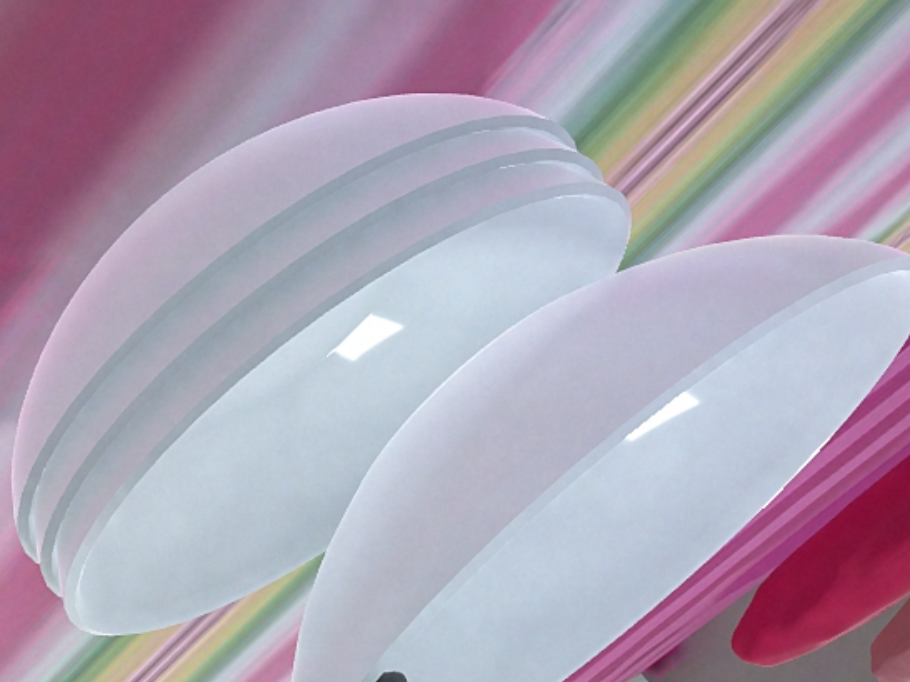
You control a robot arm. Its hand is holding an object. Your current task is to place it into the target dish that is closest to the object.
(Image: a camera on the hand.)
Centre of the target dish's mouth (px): [359, 432]
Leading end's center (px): [495, 422]
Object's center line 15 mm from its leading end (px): [591, 527]
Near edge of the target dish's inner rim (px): [276, 350]
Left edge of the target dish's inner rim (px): [110, 626]
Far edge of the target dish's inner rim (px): [412, 485]
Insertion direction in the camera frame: [-0.57, -0.77, 0.29]
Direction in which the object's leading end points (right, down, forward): [-0.59, -0.72, 0.36]
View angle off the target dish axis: 74°
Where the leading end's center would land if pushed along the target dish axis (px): [429, 339]
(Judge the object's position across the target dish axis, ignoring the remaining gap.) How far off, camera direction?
11 mm too close to the camera.
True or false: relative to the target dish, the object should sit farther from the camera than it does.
True
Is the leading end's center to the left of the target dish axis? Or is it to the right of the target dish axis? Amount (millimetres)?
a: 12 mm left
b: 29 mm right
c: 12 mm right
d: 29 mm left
c
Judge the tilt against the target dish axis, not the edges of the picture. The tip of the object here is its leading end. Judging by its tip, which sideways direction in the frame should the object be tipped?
Right
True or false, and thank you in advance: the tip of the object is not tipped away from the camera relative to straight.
False
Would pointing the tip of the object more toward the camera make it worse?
No
